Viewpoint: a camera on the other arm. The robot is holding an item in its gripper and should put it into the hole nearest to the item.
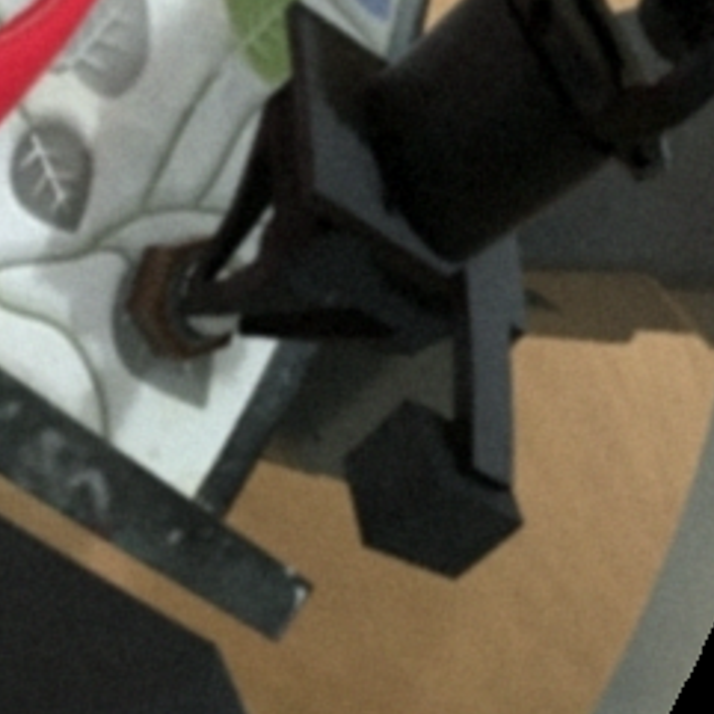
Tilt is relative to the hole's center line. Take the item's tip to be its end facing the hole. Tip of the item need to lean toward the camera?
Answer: Yes
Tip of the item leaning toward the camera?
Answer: No
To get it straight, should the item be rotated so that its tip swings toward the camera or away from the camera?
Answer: Toward the camera
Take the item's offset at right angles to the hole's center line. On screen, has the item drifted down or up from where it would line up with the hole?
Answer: Up
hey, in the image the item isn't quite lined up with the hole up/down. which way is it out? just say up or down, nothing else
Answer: up
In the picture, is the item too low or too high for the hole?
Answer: It's too high in the picture.
